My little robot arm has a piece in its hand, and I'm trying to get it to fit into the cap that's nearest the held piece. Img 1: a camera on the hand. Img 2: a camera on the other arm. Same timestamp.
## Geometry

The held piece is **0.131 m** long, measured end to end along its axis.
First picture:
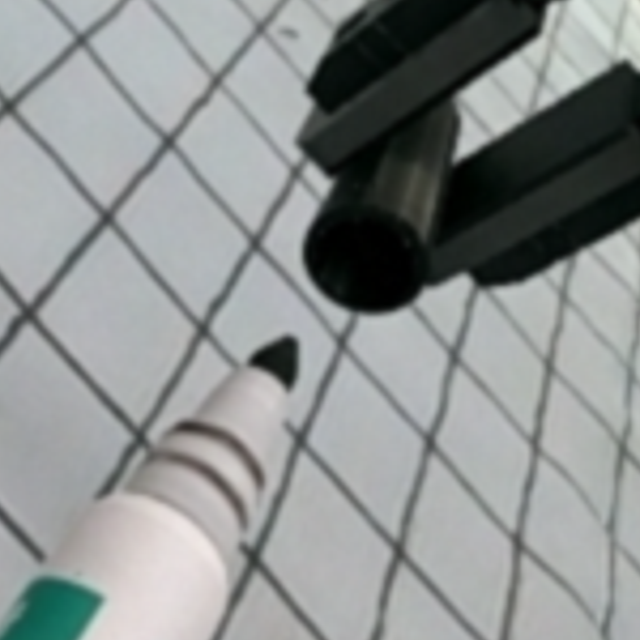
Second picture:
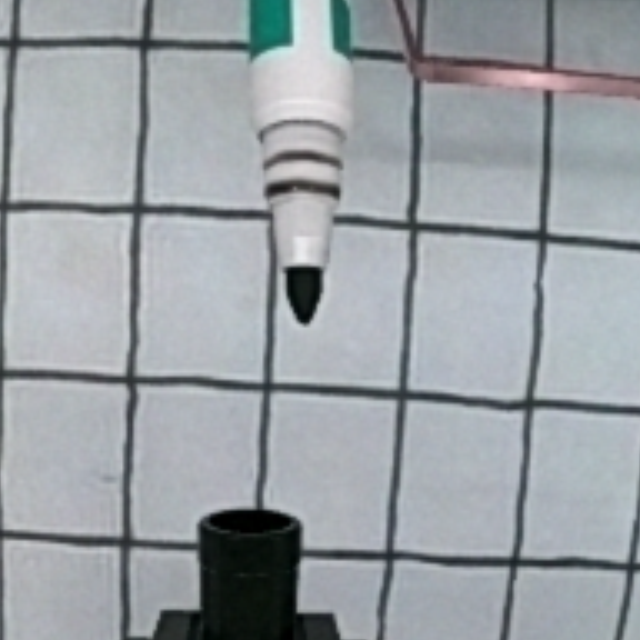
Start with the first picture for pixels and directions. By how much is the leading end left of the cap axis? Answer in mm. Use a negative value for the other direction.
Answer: +4.5
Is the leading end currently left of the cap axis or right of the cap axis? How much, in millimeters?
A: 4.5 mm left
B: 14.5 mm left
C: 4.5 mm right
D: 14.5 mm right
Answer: A
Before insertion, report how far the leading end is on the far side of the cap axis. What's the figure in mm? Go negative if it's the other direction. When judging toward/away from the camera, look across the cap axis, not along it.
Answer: -7.0
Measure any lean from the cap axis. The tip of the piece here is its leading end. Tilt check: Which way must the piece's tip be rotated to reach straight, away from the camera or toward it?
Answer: The tip must be rotated 14° away from the camera.
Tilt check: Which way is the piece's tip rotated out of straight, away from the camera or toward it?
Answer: The tip is rotated 14° toward the camera.
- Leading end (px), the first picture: [292, 339]
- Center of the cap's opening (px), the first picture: [364, 262]
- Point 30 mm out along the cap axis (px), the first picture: [314, 402]
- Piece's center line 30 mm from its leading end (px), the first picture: [158, 550]
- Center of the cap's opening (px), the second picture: [249, 521]
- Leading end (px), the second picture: [304, 324]
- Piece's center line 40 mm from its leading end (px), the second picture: [300, 74]
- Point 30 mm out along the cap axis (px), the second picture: [252, 324]
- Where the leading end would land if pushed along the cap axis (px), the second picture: [299, 528]
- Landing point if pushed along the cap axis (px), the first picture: [346, 205]
